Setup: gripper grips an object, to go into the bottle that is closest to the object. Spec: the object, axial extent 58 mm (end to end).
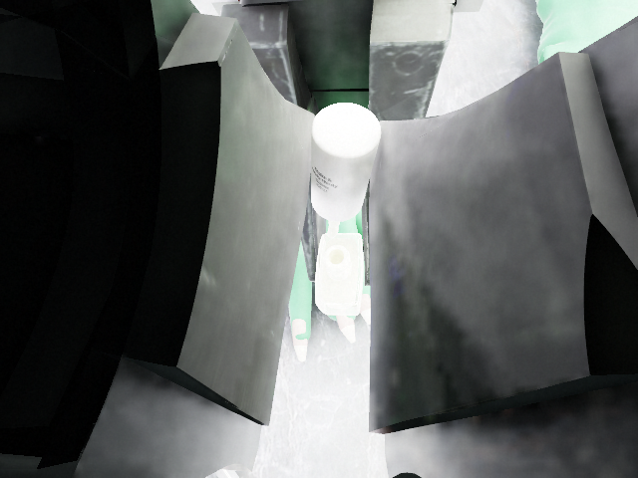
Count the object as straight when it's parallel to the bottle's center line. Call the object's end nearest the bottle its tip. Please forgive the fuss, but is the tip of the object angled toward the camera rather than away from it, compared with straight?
No
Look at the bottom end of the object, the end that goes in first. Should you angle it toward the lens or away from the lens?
toward
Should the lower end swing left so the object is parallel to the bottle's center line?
No
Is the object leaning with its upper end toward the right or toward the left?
Its upper end is leaning toward the right.
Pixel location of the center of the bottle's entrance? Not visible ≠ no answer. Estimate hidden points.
(336, 256)
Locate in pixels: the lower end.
(332, 235)
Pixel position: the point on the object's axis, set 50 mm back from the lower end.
(343, 150)
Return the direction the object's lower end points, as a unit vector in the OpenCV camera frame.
[-0.02, 0.40, 0.92]
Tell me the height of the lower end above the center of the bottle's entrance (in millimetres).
21.4 mm
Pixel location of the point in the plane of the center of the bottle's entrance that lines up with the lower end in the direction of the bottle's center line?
(336, 257)
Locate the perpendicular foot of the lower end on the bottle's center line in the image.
(332, 234)
